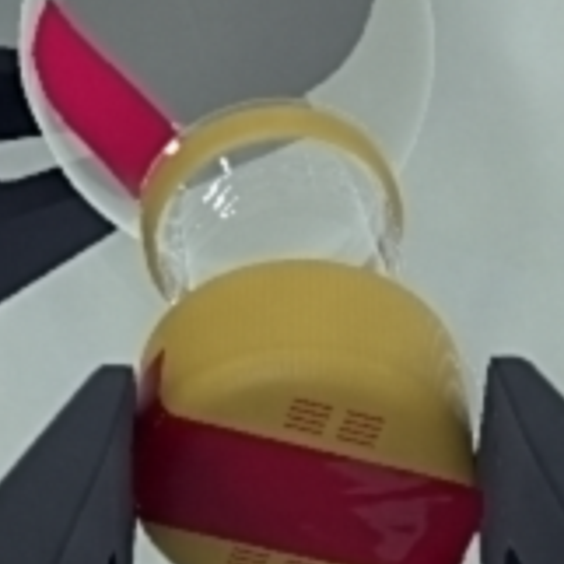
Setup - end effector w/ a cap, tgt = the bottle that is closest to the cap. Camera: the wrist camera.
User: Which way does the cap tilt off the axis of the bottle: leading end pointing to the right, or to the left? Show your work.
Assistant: Leading end at [300, 390]
10 mm back along its center line: [301, 472]
If it were straight, that would be at [318, 472]
The difference has a component of 16.5 px to the left
At about 11.84 px/mm, that's 16.5 / 11.84 = 1.4 mm
Its rear end leans asin(1.4 / 10) = 8° that way, so its leading end points to the right
Answer: right
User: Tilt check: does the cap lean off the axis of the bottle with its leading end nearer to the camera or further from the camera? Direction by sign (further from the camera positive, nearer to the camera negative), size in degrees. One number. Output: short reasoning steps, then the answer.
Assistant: If it were straight, the cap would be seen about 43° from end-on
It's seen about 42° from end-on
Its rear end leans 43 - 42 = 1° nearer to the camera, so its leading end points further from the camera
Answer: 1
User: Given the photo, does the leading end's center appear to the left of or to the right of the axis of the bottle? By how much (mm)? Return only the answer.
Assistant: 1.0 mm left
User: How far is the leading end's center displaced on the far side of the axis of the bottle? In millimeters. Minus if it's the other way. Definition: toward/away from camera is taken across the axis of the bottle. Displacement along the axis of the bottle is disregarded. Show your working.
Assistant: Leading end at [300, 390], bottle at [291, 301]
Gap along the axis ≈ 23.4 mm
Pushed straight on, it lands at [267, 238]
Its miss has a component of 66.4 px nearer to the camera
Scale that way ≈ 7.36 px/mm
Offset = 66.4 / 7.36 = 9.0 mm
Answer: -9.0
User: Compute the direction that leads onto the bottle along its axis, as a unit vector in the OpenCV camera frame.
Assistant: [-0.12, -0.48, 0.87]
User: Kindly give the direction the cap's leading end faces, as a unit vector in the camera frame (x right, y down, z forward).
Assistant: [0.02, -0.48, 0.88]
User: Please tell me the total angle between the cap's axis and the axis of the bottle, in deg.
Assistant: 8
